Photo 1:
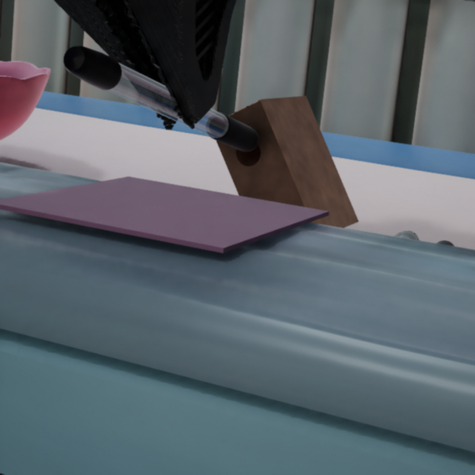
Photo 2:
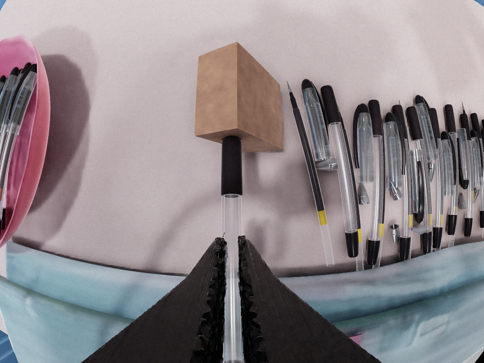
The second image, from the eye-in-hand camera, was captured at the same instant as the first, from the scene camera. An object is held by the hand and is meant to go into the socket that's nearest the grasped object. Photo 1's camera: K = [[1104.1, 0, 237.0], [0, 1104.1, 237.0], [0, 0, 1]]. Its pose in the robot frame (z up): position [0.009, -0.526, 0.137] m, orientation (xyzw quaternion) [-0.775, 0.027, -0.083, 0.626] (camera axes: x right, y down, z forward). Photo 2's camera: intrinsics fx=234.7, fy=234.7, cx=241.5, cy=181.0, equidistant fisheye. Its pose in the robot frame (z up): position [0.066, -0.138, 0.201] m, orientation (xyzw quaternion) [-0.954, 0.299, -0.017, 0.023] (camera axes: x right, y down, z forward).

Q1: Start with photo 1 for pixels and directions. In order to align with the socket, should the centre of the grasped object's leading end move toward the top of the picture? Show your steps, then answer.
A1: Leading end at (248, 140), socket at (248, 152)
Gap along the axis ≈ 1.1 mm
Pushed straight in, it lands at (249, 140)
Its miss has a component of 12.3 px toward the top of the picture
Scale that way ≈ 2.63 px/mm
Offset = 12.3 / 2.63 = 4.7 mm
=> No

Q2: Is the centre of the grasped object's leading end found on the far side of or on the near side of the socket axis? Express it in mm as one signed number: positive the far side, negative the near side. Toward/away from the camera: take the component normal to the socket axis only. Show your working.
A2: Photo 1: leading end at (248, 140), socket at (248, 152)
Photo 2: leading end at (231, 139), socket at (231, 139)
Let g be the gap along the axis, d the offset away from photo 1's camera, and s the offset downward in photo 1
s ≈ -4.7 mm
In photo 1 it looks -0.9 mm out along the axis: 0.43 g + 0.9 d + 0.01 s = -0.9
In photo 2 it looks -0.1 mm out along the axis: 0.97 g + 0.07 d + 0.22 s = -0.1
Solving: g = 1.1 mm, d = -1.5 mm
=> -1.5

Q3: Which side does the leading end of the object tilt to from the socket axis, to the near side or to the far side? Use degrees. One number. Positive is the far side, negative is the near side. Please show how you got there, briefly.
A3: Leading end at (248, 140)
50 mm back along its center line: (191, 113)
If it were straight, that would be at (186, 149)
The difference has a component of 9.0 px to the near side
At about 2.59 px/mm, that's 9.0 / 2.59 = 3.5 mm
Its rear end leans asin(3.5 / 50) = 4° that way, so its leading end points to the far side
=> +4

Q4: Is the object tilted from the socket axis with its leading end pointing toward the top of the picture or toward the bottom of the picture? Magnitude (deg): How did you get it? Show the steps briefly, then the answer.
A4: Leading end at (248, 140)
50 mm back along its center line: (191, 113)
If it were straight, that would be at (186, 149)
The difference has a component of 35.3 px toward the top of the picture
At about 2.96 px/mm, that's 35.3 / 2.96 = 11.9 mm
Its rear end leans asin(11.9 / 50) = 14° that way, so its leading end points toward the bottom of the picture
=> Down, 14 degrees

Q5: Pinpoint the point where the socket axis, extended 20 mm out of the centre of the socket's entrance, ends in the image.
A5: (225, 157)

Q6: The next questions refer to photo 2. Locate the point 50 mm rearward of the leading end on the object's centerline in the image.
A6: (231, 244)

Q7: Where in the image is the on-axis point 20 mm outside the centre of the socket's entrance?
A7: (231, 178)

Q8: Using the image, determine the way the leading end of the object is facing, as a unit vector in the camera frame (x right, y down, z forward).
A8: [-0.01, -0.95, 0.30]

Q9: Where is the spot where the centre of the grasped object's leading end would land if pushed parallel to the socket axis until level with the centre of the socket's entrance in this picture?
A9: (231, 136)
